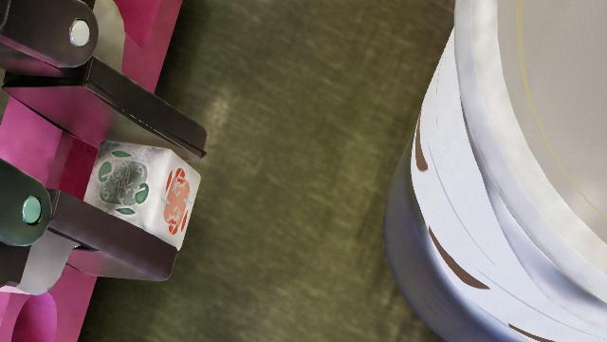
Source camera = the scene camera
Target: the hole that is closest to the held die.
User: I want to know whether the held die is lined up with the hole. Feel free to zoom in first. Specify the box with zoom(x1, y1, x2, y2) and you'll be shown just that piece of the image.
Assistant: zoom(0, 50, 270, 320)
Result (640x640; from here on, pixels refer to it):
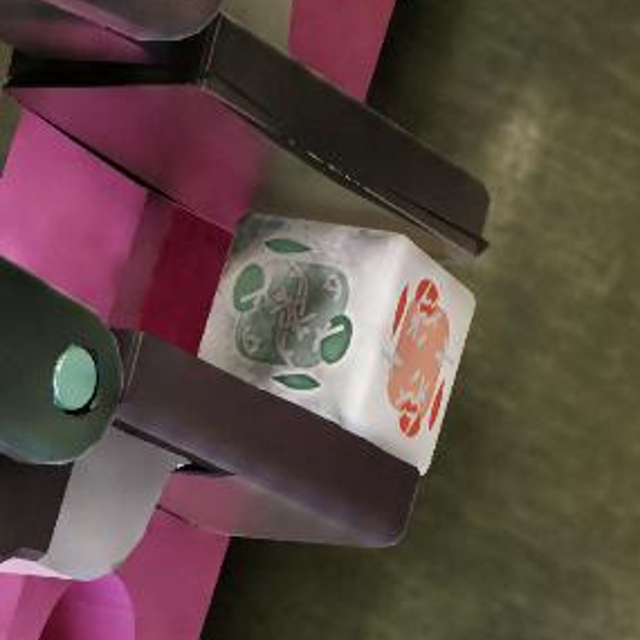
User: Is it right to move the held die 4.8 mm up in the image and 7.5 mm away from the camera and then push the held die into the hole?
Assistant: Yes. It's already straight, so go ahead.
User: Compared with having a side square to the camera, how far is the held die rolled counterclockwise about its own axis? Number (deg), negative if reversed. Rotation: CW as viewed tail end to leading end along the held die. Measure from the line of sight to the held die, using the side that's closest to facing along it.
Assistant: -13.5
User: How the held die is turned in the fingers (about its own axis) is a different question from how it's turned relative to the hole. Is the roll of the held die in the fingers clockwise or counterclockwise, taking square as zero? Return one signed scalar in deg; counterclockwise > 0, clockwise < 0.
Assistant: -0.7
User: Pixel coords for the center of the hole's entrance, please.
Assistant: (210, 264)
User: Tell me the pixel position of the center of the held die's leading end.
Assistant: (249, 332)
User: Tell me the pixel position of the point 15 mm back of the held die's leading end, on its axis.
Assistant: (415, 361)
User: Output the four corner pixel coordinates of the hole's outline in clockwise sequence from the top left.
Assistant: (198, 128), (281, 201), (221, 395), (134, 329)
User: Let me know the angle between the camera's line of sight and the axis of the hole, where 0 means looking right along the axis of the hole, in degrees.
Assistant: 62.9°
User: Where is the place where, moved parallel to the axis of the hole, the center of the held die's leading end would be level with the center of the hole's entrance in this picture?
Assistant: (156, 314)
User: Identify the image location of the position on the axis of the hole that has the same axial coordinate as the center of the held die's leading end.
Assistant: (301, 281)
